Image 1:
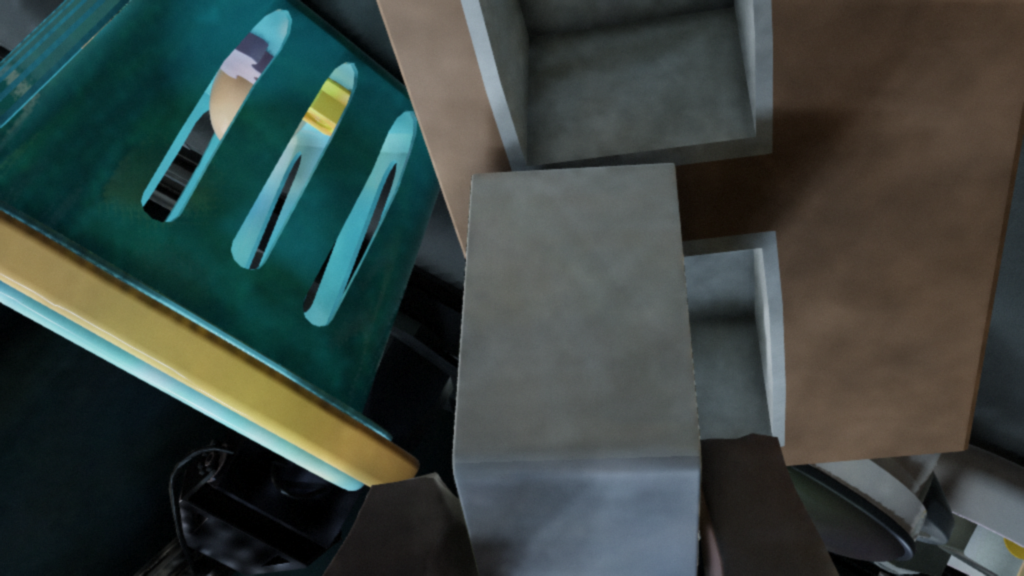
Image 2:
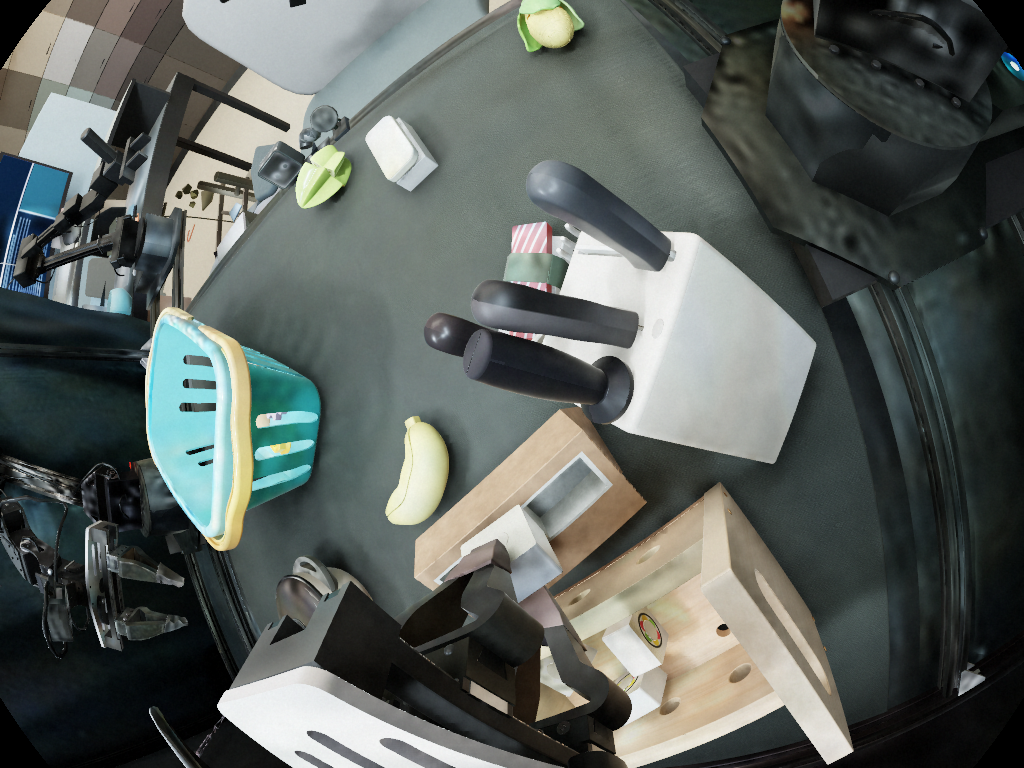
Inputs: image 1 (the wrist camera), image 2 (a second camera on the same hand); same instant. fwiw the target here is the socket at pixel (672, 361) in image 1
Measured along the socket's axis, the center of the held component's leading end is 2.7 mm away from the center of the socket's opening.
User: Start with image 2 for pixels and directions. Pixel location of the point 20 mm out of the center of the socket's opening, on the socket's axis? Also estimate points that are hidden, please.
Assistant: (487, 593)

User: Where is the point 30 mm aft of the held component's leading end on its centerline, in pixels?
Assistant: (512, 573)

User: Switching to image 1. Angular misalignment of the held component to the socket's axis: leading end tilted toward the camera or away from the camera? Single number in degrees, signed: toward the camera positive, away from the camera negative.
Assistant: 0

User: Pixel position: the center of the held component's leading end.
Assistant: (582, 277)

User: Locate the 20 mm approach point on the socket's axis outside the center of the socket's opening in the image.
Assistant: (683, 495)

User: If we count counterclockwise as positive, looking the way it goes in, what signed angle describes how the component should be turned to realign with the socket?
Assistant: 5°

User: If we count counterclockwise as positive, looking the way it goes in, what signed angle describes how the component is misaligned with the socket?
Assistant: -5°

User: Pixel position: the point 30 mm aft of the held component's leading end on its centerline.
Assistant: (585, 503)

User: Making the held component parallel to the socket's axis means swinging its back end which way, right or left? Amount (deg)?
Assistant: 0°

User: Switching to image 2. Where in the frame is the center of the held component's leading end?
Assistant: (501, 538)

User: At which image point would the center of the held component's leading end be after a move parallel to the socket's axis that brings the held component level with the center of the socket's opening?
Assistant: (501, 535)

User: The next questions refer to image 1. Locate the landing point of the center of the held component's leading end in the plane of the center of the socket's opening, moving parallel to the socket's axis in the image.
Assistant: (581, 260)

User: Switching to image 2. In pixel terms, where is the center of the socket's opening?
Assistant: (482, 569)

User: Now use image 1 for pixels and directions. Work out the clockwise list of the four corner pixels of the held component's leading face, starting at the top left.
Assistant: (471, 166), (674, 155), (673, 369), (508, 375)

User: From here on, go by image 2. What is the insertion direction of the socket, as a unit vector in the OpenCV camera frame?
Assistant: [-0.18, -0.20, 0.96]

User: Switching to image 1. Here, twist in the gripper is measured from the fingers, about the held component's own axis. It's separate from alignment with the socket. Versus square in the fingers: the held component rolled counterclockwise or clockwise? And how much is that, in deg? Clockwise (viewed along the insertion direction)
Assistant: Counterclockwise, 1°

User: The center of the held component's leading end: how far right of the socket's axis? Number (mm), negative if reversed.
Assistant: -10.5

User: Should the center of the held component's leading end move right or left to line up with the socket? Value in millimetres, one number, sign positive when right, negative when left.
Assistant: 10.5

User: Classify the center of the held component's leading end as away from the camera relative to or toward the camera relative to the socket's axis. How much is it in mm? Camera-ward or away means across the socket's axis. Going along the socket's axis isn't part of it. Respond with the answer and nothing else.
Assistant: Toward, 21.1 mm
